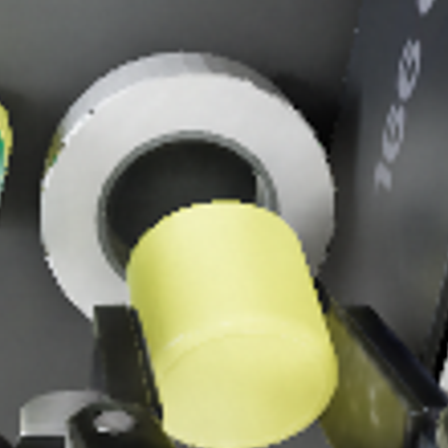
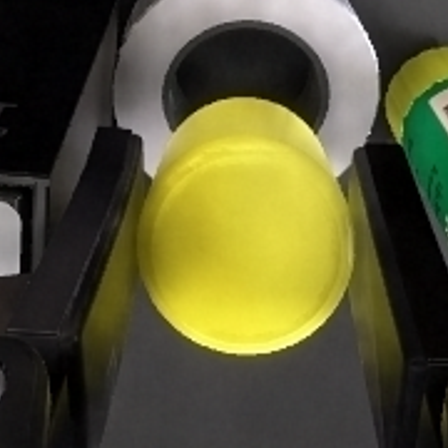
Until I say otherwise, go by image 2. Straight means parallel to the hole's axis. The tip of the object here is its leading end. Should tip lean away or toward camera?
toward
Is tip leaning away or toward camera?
away
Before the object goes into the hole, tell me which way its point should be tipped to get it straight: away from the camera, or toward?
Toward
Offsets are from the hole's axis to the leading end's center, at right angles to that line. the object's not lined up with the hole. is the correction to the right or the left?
to the right
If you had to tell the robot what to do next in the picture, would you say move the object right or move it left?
I'd say move it right.
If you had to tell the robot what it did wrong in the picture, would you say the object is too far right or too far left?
I'd say it's too far left.
